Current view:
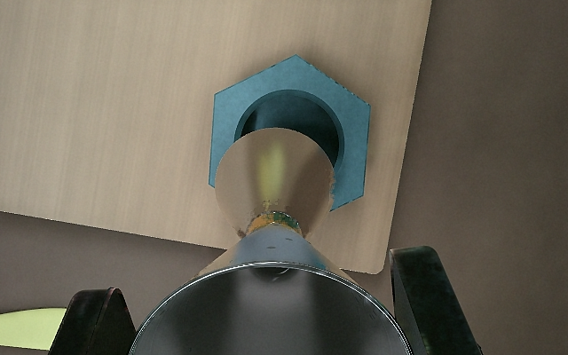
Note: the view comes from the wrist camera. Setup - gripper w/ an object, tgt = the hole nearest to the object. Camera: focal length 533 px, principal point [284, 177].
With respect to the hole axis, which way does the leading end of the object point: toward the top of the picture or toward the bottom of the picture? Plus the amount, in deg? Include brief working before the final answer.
Leading end at [275, 187]
50 mm back along its center line: [274, 239]
If it were straight, that would be at [270, 200]
The difference has a component of 39.5 px toward the bottom of the picture
At about 3.61 px/mm, that's 39.5 / 3.61 = 10.9 mm
Its top leans asin(10.9 / 50) = 13° that way, so its leading end points toward the top of the picture
So: up, 13 degrees
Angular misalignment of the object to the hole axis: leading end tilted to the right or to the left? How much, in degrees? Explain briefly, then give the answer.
Leading end at [275, 187]
50 mm back along its center line: [274, 239]
If it were straight, that would be at [270, 200]
The difference has a component of 4.0 px to the right
At about 3.63 px/mm, that's 4.0 / 3.63 = 1.1 mm
Its top leans asin(1.1 / 50) = 1° that way, so its leading end points to the left
So: left, 1 degree
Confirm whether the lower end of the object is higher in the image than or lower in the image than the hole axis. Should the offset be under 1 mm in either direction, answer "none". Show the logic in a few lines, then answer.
Leading end at [275, 187], hole at [289, 145]
Gap along the axis ≈ 21.5 mm
Pushed straight in, it lands at [276, 183]
Its miss has a component of 38.1 px toward the bottom of the picture
Scale that way ≈ 2.46 px/mm
Offset = 38.1 / 2.46 = 15.5 mm
So: lower
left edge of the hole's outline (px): [233, 145]
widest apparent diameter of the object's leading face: 121 px
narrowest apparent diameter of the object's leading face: 115 px
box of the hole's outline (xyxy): [233, 89, 344, 200]
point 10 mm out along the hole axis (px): [289, 145]
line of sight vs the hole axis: 0 degrees
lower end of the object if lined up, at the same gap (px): [288, 144]
